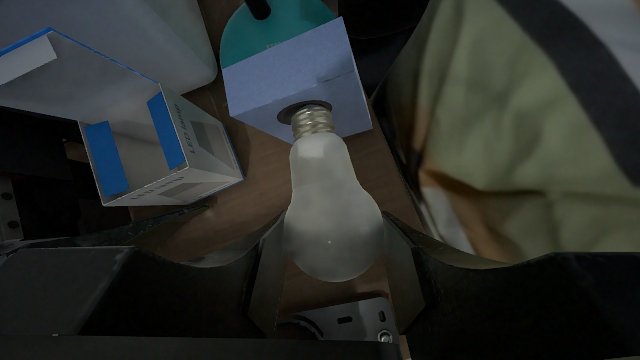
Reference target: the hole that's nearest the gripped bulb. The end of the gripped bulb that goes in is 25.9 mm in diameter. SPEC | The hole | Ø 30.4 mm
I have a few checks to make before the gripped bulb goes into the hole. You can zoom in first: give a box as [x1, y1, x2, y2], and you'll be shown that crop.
[200, 20, 480, 300]
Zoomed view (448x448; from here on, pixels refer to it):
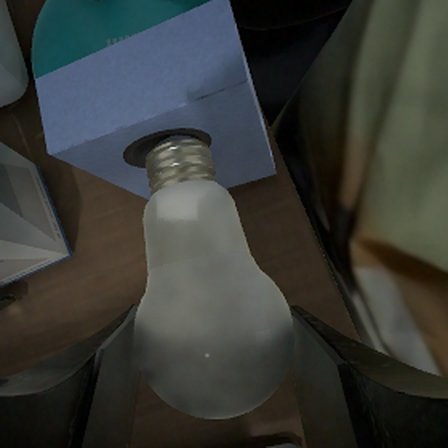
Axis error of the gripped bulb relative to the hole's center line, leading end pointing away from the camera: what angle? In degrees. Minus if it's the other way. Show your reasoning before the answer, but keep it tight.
If it were straight, the gripped bulb would be seen about 66° from end-on
It's seen about 65° from end-on
Its tail end leans 66 - 65 = 1° nearer to the camera, so its leading end points further from the camera
Answer: 1
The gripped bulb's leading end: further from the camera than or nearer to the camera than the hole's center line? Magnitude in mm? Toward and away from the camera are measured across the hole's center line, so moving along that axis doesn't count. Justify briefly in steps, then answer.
Leading end at (174, 140), hole at (167, 150)
Gap along the axis ≈ 1.9 mm
Pushed straight in, it lands at (173, 135)
Its miss has a component of 13.0 px nearer to the camera
Scale that way ≈ 1.02 px/mm
Offset = 13.0 / 1.02 = 12.7 mm
Answer: Nearer, 12.7 mm
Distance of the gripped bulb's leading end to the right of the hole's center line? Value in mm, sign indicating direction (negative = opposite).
3.5
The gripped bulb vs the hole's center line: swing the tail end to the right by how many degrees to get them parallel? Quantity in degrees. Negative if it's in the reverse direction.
1
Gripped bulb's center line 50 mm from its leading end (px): (199, 265)
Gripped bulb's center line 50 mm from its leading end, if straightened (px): (201, 265)
